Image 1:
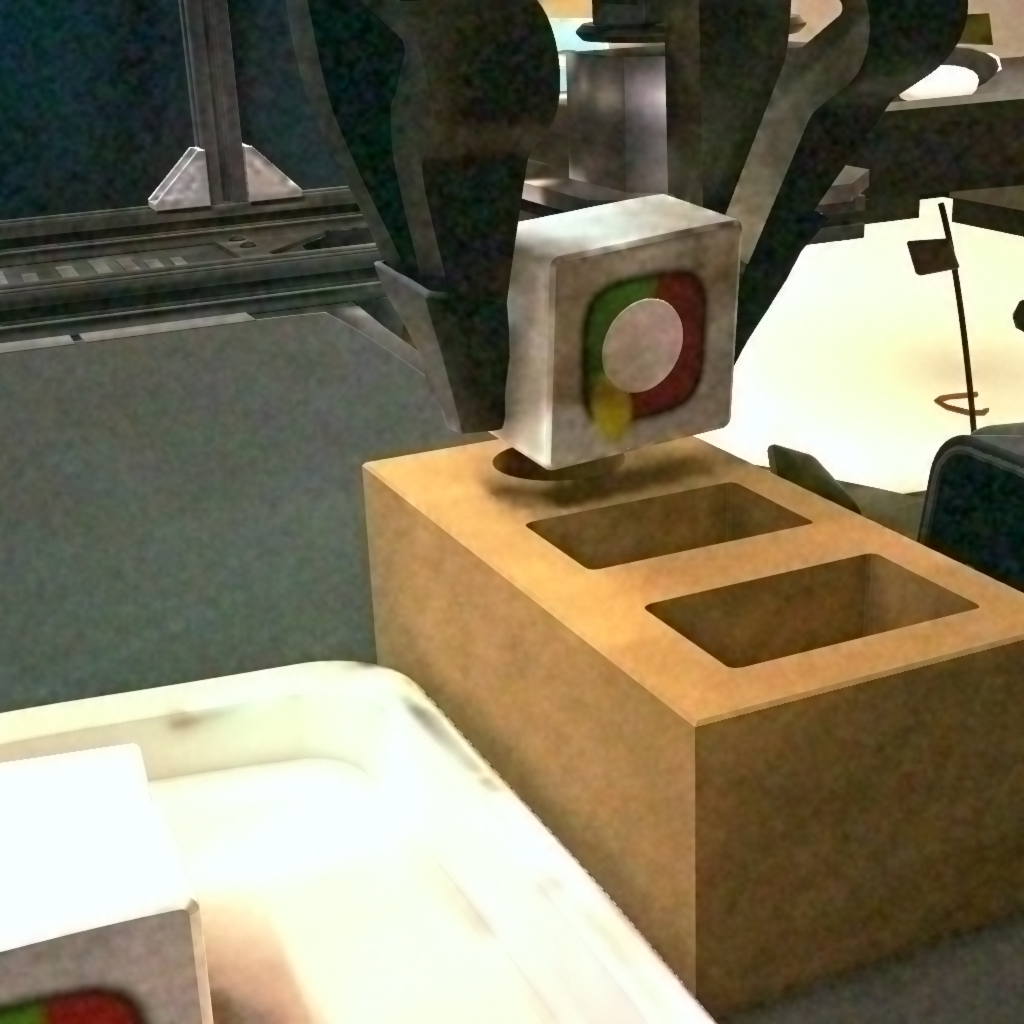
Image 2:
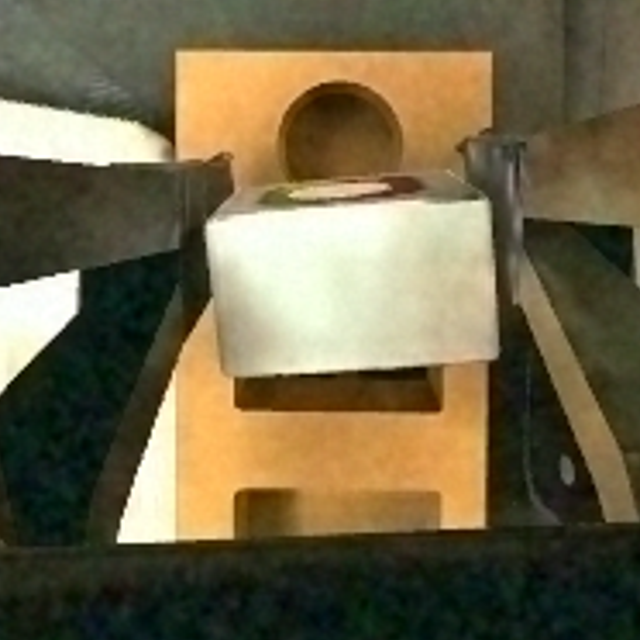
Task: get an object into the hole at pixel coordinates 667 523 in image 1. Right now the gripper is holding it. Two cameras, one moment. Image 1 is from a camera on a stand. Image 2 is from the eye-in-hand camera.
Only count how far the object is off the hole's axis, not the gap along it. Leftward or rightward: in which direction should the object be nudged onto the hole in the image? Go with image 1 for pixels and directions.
Rightward
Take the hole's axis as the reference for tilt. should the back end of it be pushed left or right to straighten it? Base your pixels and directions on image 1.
left
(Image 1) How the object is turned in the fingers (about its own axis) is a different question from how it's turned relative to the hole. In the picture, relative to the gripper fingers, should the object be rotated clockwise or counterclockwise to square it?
It should be rotated clockwise.
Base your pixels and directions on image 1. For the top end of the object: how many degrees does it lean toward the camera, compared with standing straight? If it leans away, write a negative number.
+5°
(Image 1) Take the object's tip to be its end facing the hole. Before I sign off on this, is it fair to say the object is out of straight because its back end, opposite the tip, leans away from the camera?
No
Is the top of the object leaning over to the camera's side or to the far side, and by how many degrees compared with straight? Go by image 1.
To the camera's side, 5 degrees.
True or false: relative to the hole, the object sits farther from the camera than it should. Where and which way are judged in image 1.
True
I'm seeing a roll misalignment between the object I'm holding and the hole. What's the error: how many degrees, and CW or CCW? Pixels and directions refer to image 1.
5° CCW
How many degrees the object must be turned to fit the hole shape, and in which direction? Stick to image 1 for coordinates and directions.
5° clockwise
